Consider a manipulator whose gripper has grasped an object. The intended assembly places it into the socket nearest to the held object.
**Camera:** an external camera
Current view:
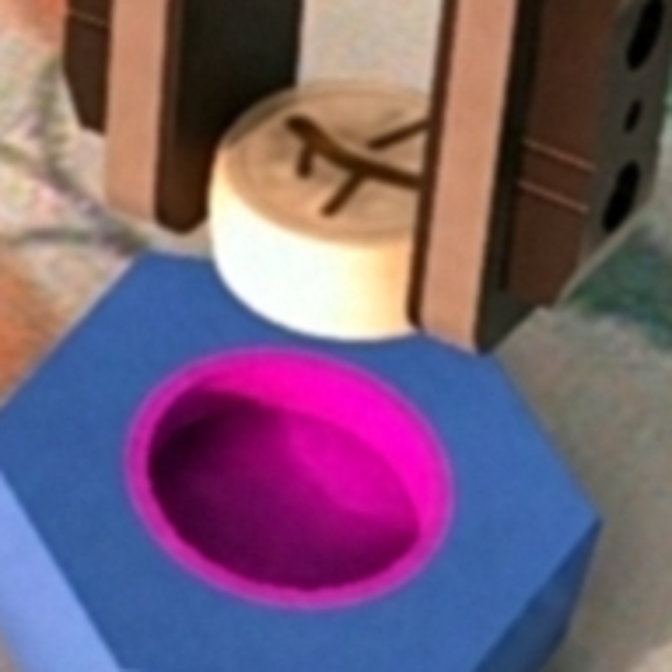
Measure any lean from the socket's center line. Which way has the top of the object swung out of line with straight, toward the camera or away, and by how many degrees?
Away from the camera, 8.5°
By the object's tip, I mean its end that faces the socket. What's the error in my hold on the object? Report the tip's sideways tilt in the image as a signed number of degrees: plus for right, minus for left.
8.9°
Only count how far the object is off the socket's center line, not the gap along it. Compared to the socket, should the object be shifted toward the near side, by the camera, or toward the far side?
Toward the near side, 3.5 mm.
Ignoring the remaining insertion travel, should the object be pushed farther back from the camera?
No.
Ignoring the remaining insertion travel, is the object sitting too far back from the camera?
Yes.
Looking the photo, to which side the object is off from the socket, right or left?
Right
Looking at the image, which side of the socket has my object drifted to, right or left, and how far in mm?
Right, 0.7 mm
